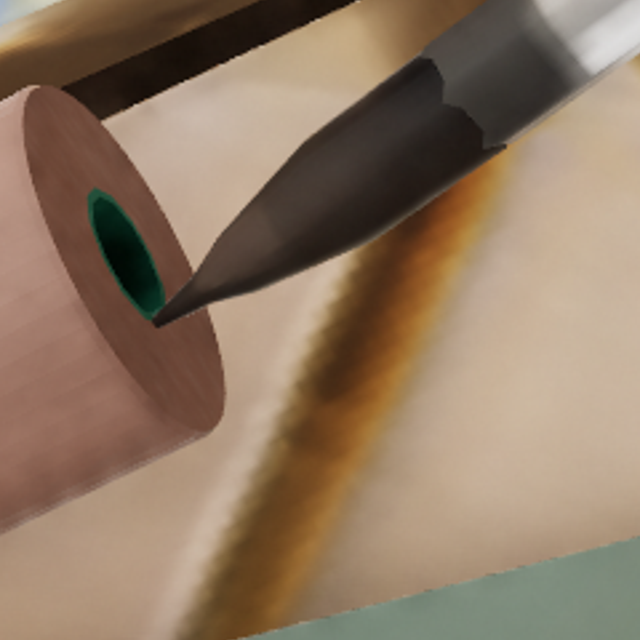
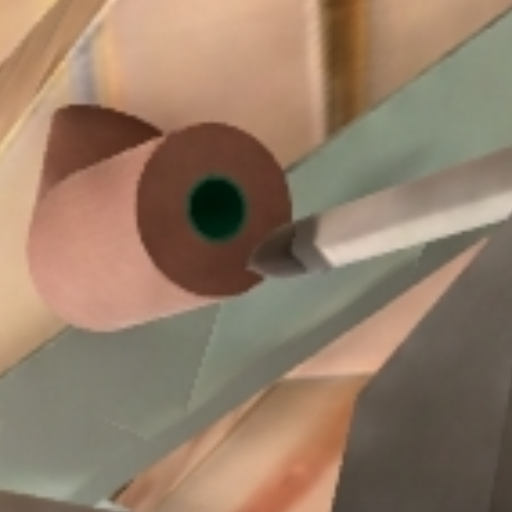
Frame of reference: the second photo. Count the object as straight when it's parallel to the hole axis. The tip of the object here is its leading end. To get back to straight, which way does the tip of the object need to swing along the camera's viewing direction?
Toward the camera
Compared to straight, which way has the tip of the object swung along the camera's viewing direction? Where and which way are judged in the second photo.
Away from the camera
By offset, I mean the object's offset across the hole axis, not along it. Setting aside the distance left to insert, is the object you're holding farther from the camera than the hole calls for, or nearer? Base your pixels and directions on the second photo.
Farther
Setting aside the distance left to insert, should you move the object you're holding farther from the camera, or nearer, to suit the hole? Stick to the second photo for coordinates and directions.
Nearer
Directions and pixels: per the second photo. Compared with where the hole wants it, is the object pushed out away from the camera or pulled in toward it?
Pushed out
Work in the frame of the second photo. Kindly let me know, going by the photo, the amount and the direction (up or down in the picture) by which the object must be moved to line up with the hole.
Up, 9.3 mm
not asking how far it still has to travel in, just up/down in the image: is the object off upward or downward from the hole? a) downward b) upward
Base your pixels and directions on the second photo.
a
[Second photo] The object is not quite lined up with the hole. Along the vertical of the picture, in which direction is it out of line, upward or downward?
Downward
